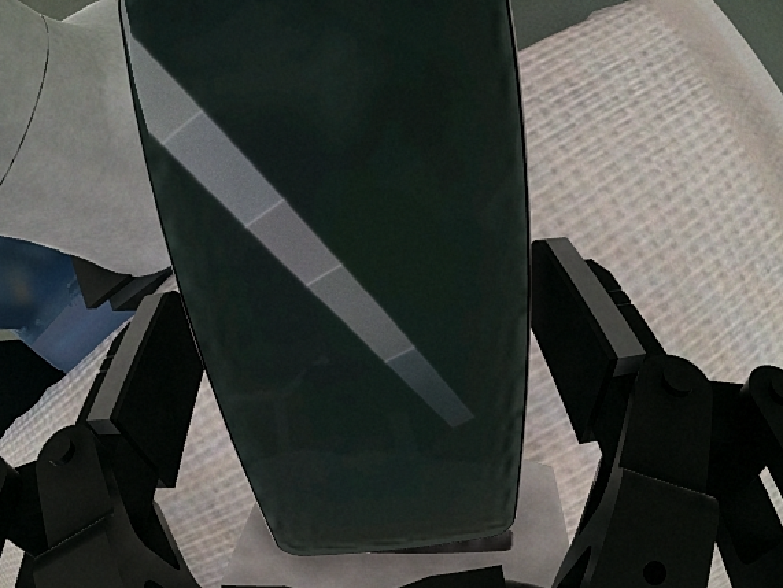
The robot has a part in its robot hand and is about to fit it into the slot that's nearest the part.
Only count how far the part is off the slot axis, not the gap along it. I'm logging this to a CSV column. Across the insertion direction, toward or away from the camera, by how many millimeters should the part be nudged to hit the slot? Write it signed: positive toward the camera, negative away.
-2.9

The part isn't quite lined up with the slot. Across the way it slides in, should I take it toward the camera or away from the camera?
away

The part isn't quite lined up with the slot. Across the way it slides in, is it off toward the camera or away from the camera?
toward

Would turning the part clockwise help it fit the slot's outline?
Yes.
